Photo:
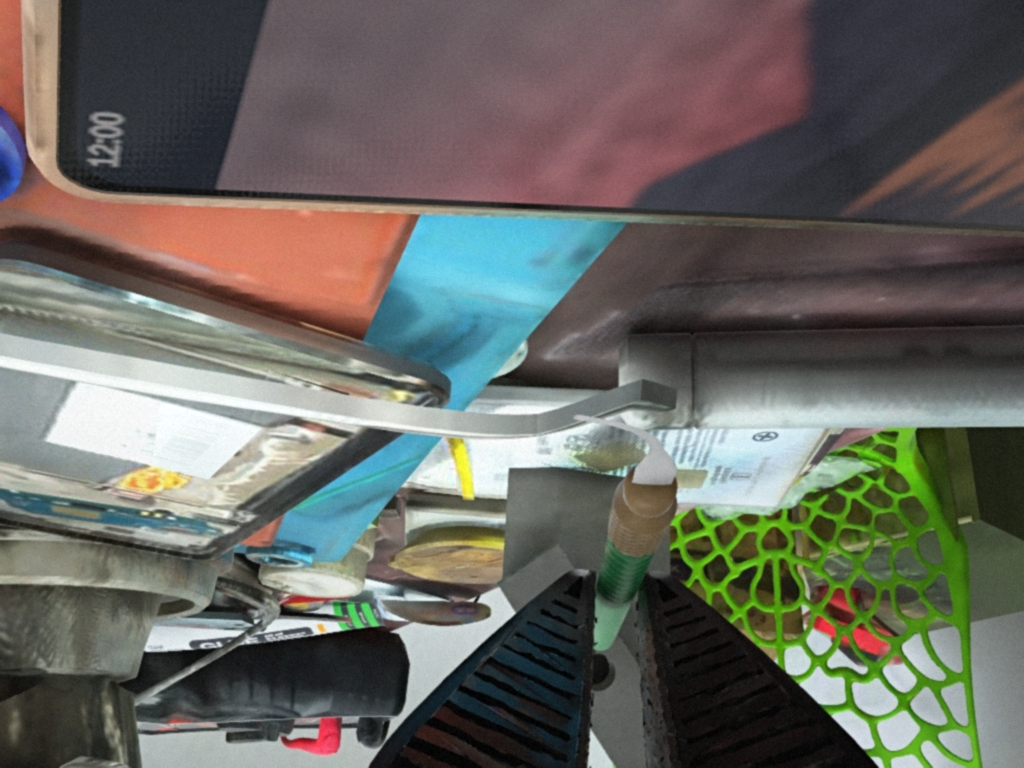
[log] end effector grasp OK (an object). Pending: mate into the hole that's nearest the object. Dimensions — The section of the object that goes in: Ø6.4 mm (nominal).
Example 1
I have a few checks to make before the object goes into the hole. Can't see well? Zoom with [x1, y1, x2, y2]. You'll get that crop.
[550, 570, 720, 740]
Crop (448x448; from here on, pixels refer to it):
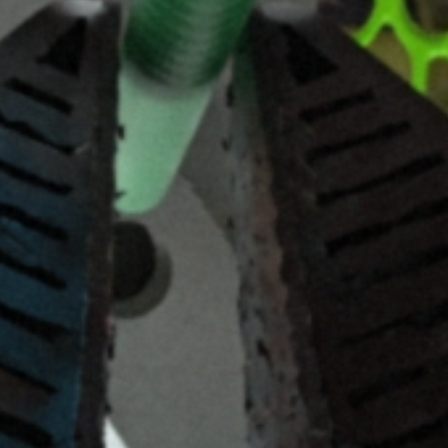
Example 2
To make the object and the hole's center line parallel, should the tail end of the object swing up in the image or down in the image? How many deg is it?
7° down
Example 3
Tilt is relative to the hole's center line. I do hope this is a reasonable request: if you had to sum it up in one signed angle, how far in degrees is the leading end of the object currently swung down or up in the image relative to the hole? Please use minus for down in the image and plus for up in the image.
-7°
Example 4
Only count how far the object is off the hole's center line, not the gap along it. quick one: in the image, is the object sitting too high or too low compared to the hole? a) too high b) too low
a
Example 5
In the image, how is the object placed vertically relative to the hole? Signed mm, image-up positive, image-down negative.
+8 mm
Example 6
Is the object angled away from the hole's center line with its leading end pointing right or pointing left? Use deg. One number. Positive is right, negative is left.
1
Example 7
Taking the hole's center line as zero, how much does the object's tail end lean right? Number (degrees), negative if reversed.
-1
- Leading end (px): [132, 175]
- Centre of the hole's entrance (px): [125, 269]
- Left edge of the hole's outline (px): [77, 269]
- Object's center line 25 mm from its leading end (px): [144, 136]
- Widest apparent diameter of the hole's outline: 98 px
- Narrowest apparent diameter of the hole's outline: 94 px
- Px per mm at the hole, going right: 11.7
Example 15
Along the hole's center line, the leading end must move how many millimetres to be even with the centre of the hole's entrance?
Hard to tell from nearly end-on: roughly 0 to 13 mm. A side view would settle it.
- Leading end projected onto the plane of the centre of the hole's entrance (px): [129, 174]
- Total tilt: 8°
